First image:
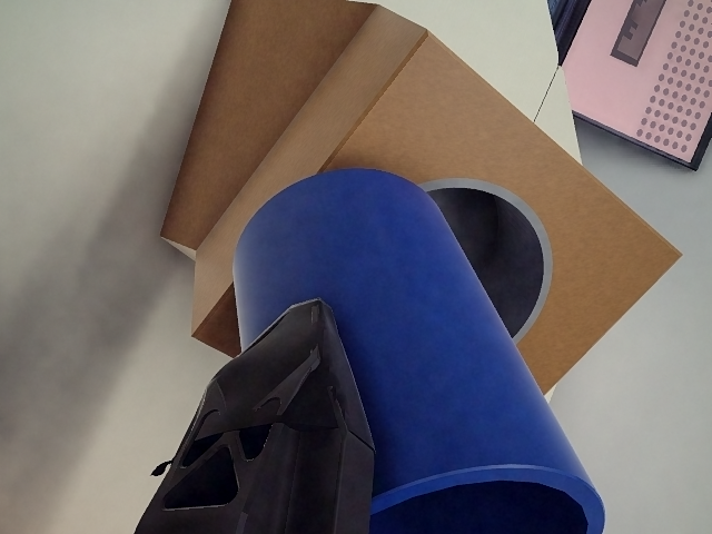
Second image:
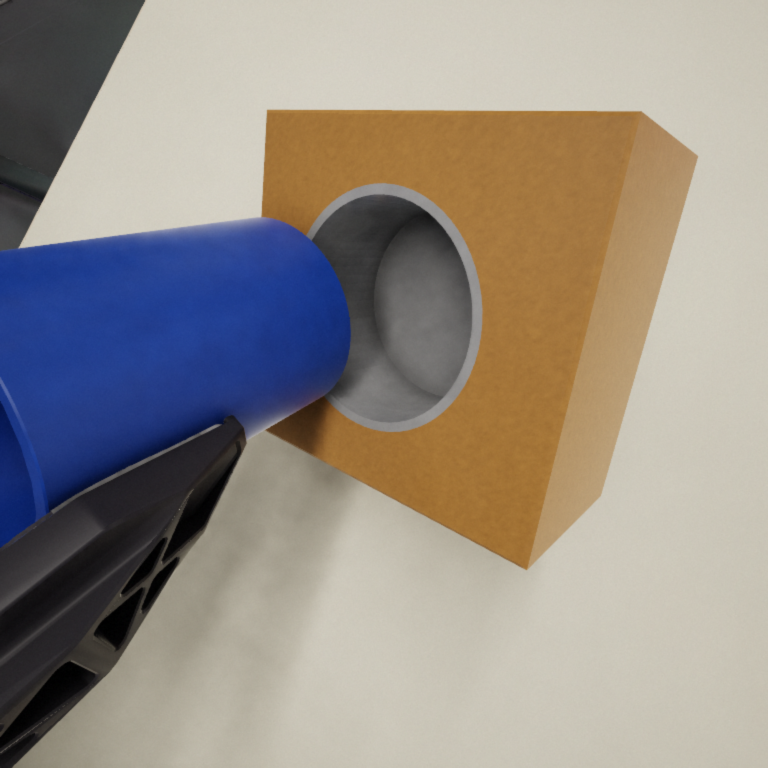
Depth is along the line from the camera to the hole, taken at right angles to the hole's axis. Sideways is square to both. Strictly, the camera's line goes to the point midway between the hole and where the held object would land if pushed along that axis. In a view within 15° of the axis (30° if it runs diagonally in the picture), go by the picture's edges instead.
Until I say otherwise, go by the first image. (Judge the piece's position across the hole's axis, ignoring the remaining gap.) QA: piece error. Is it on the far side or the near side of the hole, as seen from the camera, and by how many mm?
Near side, 22.6 mm
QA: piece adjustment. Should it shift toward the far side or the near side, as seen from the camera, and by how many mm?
Far side, 22.6 mm
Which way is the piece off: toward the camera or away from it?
Toward the camera, 22.6 mm.
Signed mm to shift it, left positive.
-18.5 mm
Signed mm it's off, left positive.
18.5 mm
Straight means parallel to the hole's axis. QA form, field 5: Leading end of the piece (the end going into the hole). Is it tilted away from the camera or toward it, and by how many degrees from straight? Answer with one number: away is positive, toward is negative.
-11°
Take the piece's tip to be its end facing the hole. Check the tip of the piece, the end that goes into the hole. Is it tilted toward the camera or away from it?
Toward the camera
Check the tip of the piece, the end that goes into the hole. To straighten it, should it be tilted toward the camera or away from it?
Away from it
